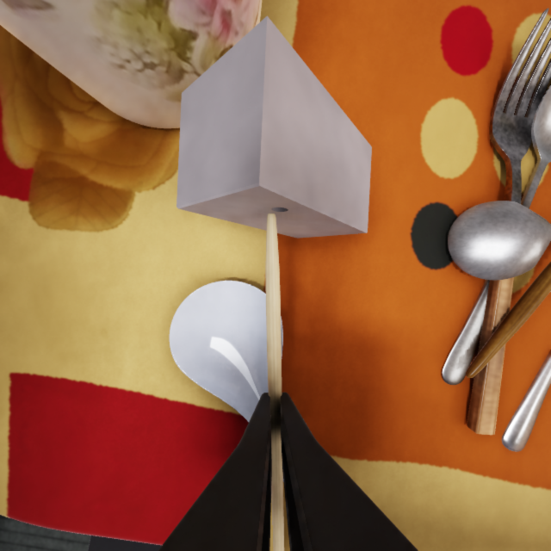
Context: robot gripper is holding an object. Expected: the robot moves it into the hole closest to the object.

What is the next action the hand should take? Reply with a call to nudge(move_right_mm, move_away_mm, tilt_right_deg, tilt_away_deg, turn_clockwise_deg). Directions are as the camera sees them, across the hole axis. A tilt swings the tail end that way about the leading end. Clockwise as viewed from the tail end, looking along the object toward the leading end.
nudge(2.6, -2.1, -4, -15, 0)

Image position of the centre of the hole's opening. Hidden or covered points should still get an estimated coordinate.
[279, 209]

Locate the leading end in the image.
[271, 213]

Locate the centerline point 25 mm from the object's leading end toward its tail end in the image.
[273, 288]

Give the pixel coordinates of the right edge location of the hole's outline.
[288, 210]

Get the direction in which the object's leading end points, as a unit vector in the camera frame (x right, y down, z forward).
[-0.02, -0.96, -0.27]

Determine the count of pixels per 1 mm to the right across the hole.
3.2

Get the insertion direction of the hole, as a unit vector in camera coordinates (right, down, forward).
[0.05, -1.00, -0.01]

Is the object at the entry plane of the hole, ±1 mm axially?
yes

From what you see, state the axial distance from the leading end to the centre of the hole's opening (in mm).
0.8

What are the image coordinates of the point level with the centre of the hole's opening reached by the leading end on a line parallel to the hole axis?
[271, 211]

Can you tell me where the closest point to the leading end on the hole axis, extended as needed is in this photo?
[279, 212]

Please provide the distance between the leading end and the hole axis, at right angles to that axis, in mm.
3.3

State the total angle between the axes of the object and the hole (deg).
16
